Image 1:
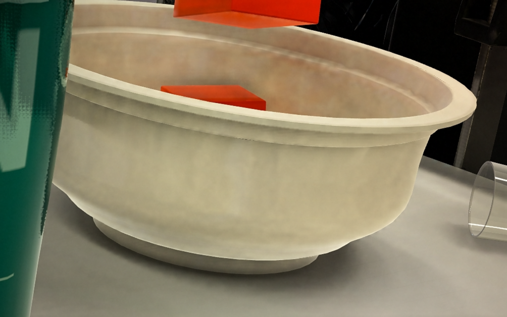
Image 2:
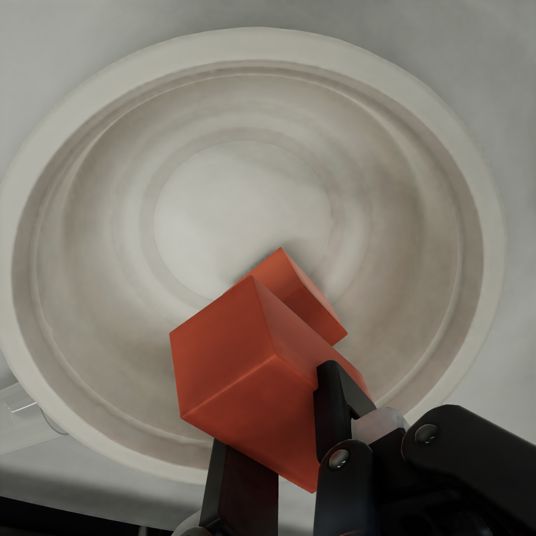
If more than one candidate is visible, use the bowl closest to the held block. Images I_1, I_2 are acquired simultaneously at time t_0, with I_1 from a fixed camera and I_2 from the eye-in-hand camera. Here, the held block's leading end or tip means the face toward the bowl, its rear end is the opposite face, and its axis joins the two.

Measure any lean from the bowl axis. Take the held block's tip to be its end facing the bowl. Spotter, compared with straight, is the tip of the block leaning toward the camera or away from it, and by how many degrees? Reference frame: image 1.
Toward the camera, 14°
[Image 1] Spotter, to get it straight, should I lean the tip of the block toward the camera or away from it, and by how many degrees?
Away from the camera, 14°
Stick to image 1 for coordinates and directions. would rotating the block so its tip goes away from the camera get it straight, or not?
yes
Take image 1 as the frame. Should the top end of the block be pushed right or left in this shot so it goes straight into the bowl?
Right.
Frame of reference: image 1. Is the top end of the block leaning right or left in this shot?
Left.
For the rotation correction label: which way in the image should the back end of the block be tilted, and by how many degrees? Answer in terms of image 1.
Right, 3°
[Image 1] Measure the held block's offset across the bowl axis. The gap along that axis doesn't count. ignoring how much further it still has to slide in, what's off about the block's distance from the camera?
it's too far
